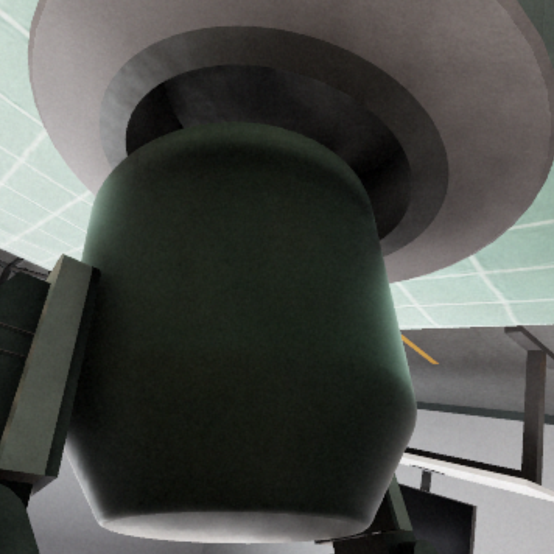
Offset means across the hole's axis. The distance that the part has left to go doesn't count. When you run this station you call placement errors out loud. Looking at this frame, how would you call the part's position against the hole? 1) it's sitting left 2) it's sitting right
1
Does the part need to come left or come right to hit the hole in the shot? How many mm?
Right, 2.9 mm
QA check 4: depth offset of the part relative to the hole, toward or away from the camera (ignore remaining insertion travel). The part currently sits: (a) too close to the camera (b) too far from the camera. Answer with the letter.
b
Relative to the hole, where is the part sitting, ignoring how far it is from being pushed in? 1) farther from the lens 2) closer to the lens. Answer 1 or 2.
1
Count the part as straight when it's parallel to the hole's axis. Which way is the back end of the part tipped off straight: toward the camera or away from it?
The back end is tipped toward the camera.
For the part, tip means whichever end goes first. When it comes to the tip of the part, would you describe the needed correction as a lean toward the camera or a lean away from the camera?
Toward
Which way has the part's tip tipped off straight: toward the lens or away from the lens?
Away from the lens, by 20°.
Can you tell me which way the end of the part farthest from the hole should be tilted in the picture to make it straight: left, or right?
Left
